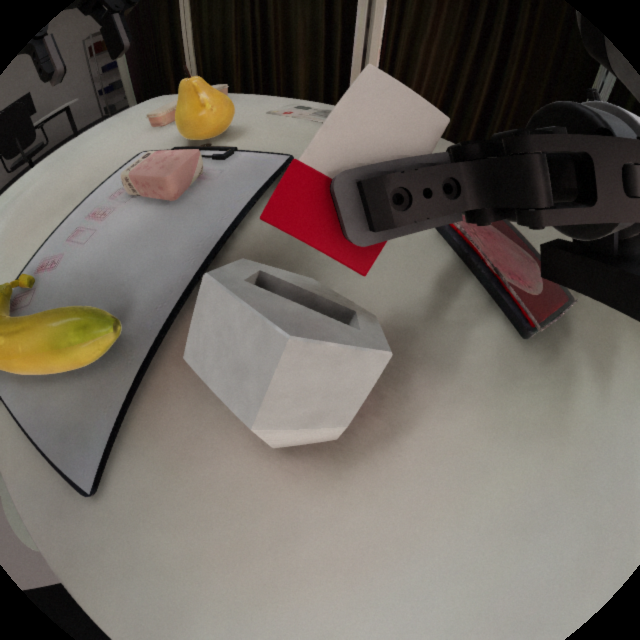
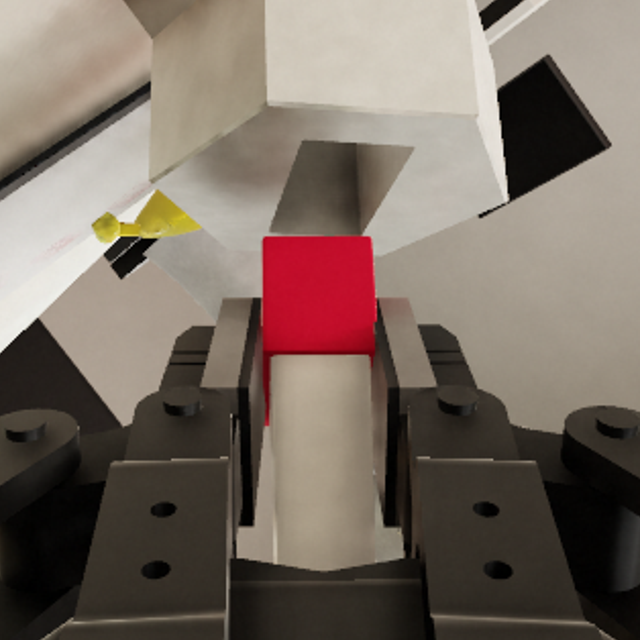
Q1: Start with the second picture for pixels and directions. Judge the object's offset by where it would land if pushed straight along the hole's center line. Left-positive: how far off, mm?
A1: 4.8 mm

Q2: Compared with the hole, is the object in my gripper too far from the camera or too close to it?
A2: It's too far from the camera.

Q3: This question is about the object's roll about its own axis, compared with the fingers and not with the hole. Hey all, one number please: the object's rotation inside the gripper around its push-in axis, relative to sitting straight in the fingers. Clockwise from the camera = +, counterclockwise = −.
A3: 3°

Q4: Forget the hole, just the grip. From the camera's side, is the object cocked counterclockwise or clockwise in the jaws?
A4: clockwise

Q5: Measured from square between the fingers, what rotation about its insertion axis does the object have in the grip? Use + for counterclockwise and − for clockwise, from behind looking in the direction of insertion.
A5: -3°

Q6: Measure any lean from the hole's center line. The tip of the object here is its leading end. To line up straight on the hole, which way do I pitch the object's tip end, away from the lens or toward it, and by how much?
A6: Toward the lens, 7°

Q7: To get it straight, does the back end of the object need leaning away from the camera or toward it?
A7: Away from the camera

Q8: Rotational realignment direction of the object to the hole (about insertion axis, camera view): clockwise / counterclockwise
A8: clockwise

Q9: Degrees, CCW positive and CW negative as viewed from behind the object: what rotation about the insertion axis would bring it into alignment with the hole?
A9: -8°
